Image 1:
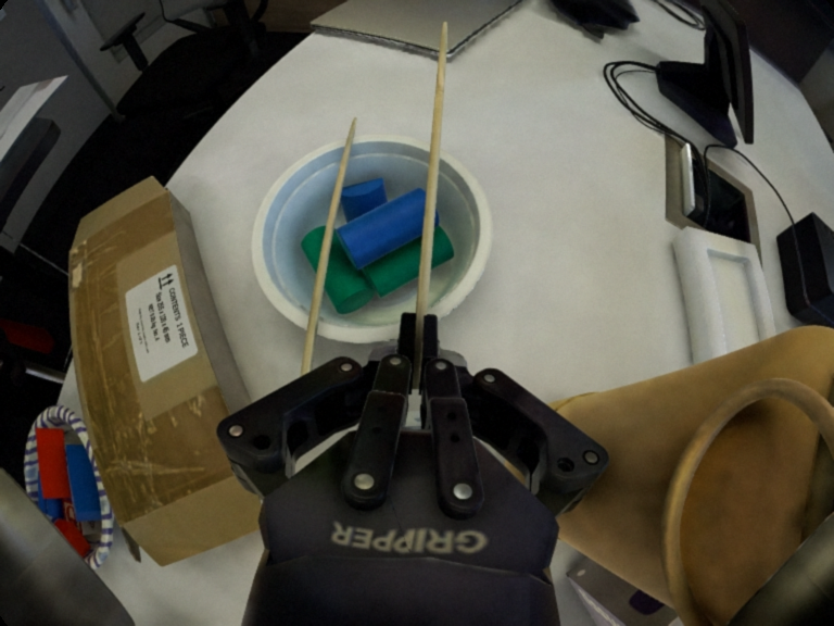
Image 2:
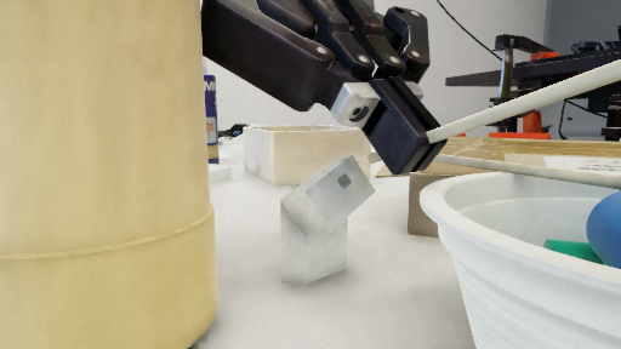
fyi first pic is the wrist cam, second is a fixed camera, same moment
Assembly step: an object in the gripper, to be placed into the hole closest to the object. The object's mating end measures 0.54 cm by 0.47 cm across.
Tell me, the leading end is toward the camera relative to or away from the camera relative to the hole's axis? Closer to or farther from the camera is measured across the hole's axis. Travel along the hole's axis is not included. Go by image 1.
Toward

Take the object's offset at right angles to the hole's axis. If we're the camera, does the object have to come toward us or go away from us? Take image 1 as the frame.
away from us
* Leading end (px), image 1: (414, 388)
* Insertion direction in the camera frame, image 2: [-0.49, 0.21, 0.85]
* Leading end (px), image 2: (372, 158)
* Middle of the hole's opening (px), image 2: (344, 181)
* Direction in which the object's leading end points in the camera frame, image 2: [-0.49, 0.19, 0.85]
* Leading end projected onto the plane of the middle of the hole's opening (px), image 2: (349, 166)

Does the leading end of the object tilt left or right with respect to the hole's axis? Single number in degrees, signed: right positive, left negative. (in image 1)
0
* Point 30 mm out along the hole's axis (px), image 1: (426, 363)

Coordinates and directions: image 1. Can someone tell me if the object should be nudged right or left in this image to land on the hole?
It should be nudged right.

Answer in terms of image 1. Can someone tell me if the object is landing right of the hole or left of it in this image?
It's landing left of it.
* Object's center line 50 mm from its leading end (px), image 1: (423, 287)
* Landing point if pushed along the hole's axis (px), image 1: (411, 423)

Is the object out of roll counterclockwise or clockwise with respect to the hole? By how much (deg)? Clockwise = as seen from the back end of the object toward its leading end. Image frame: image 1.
Clockwise, 12 degrees

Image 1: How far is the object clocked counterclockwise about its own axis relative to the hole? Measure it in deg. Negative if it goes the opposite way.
-12

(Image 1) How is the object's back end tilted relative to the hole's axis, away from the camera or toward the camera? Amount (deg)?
Away, 1 degree
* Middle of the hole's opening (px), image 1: (421, 419)

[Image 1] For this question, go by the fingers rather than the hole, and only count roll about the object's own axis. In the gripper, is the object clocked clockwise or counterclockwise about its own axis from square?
Counterclockwise
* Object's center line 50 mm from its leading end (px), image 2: (460, 126)

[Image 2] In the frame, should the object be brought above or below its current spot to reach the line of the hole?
Below

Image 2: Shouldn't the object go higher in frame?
No
